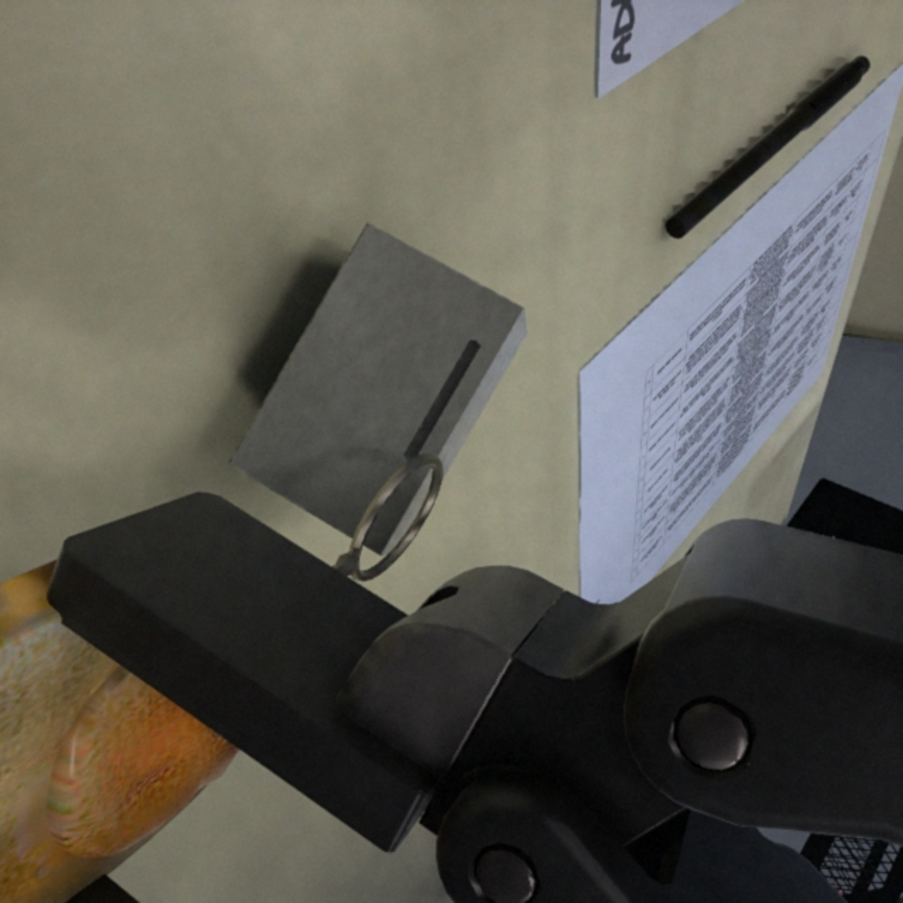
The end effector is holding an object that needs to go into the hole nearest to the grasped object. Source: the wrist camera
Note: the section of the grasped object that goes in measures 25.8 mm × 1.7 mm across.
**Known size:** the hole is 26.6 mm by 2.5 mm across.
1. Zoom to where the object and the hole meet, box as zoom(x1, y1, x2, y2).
zoom(220, 290, 700, 770)
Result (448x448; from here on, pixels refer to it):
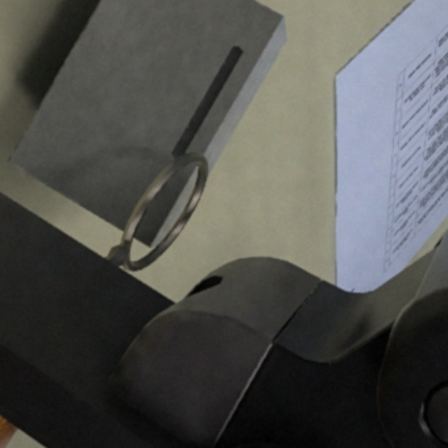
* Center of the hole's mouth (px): x=207, y=102
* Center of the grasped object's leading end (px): x=197, y=195
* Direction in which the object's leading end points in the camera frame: [0.45, -0.19, 0.87]
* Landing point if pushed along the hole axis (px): x=199, y=195
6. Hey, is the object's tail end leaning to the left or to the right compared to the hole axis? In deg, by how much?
20.7 deg left
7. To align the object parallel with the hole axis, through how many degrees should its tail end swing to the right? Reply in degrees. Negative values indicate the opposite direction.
+20.7
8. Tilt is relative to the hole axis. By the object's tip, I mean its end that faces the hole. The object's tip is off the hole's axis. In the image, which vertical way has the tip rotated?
Up
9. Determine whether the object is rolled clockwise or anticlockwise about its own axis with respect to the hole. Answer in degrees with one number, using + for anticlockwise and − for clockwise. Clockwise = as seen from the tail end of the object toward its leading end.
+0.8
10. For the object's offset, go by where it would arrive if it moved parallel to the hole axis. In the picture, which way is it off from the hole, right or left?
left
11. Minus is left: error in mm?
-1.6 mm
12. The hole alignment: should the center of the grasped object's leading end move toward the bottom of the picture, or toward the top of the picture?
Up
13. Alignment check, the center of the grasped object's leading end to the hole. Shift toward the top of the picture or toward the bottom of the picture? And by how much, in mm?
19.1 mm up
